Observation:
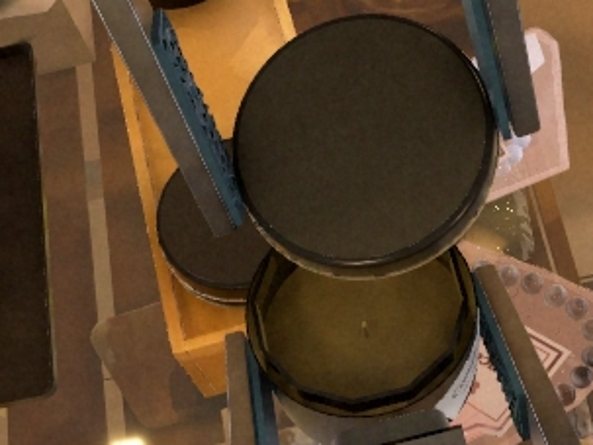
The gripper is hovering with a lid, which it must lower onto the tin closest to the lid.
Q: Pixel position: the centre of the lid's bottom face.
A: (364,150)

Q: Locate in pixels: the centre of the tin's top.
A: (356,300)

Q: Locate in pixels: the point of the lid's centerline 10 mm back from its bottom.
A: (358,137)

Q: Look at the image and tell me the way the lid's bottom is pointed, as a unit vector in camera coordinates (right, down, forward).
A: [0.23, 0.17, 0.96]

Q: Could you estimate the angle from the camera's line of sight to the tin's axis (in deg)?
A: 24.9 degrees

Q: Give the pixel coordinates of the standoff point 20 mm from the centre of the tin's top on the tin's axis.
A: (348,268)

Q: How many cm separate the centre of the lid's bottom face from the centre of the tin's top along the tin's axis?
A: 3.0 cm

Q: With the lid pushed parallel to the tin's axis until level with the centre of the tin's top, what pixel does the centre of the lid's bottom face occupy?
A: (375,208)

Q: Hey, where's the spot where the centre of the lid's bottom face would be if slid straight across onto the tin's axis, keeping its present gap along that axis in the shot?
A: (343,250)

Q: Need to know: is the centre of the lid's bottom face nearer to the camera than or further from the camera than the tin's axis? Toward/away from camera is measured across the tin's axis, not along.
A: Further

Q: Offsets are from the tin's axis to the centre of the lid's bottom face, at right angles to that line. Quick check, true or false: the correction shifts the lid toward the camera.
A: True

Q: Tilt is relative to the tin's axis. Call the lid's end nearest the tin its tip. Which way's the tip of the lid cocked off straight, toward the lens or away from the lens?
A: Away

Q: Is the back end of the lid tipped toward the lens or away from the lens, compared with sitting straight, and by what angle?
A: Toward the lens, 11.7°

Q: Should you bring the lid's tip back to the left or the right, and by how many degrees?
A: The left, 5.3°

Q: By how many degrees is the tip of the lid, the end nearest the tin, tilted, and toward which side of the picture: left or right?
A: 5.3° to the right

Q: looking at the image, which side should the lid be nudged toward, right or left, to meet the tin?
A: left
